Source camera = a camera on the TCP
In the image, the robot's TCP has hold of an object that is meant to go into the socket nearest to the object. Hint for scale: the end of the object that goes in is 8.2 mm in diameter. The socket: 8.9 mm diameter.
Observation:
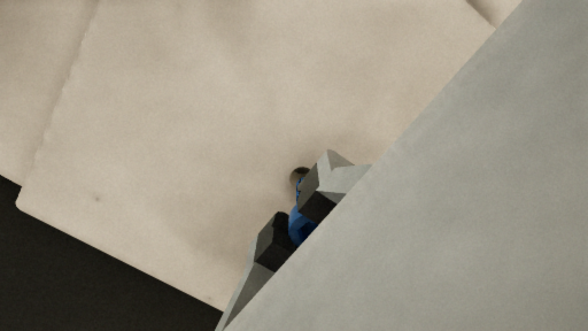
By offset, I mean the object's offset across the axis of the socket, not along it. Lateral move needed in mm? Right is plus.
-1.7 mm
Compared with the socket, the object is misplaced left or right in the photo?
Right
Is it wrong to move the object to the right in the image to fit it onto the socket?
Yes
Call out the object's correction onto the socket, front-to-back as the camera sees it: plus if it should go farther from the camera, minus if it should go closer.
-2.0 mm
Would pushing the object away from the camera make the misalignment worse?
Yes
